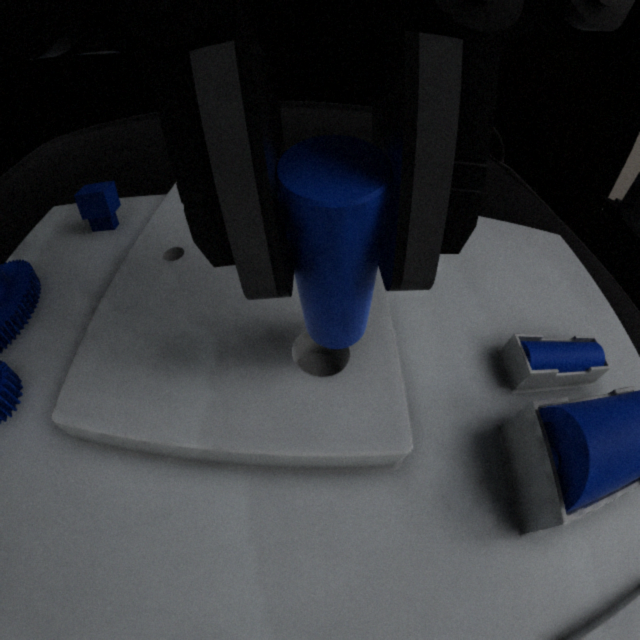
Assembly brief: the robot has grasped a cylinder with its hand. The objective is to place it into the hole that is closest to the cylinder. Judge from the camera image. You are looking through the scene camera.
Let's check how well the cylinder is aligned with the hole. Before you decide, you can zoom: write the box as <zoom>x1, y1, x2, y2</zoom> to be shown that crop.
<zoom>210, 110, 540, 440</zoom>
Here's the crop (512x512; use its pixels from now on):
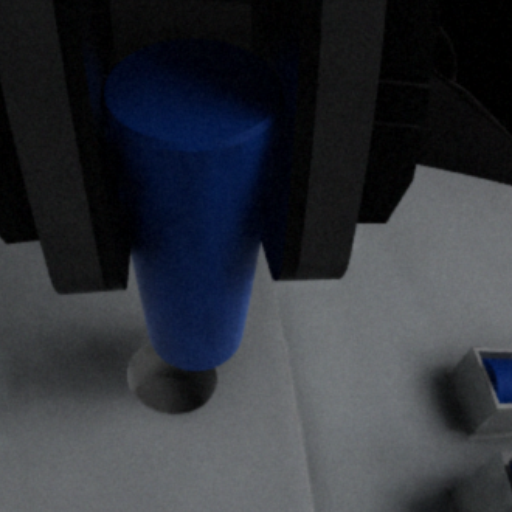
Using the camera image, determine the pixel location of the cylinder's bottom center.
(195, 327)
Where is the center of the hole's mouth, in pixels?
(172, 374)
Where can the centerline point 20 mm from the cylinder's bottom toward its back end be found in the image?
(195, 263)
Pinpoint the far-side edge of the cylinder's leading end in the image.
(201, 285)
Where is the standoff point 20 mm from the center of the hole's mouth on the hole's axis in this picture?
(183, 302)
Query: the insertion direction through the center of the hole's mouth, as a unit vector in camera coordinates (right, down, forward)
[-0.08, 0.64, 0.76]
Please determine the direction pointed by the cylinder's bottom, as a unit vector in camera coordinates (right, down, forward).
[0.05, 0.43, 0.90]
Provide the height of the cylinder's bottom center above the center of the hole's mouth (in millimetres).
14
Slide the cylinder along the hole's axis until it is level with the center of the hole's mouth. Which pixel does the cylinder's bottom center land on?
(186, 374)
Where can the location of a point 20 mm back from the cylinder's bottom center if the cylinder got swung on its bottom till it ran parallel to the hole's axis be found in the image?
(213, 234)
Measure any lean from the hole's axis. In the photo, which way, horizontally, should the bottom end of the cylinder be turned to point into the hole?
Left
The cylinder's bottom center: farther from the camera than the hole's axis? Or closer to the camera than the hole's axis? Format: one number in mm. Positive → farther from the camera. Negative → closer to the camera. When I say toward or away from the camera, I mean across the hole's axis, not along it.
1
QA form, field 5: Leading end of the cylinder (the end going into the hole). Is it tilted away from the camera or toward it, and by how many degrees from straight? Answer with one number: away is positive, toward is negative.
16.1°
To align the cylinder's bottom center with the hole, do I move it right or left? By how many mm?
3 mm left
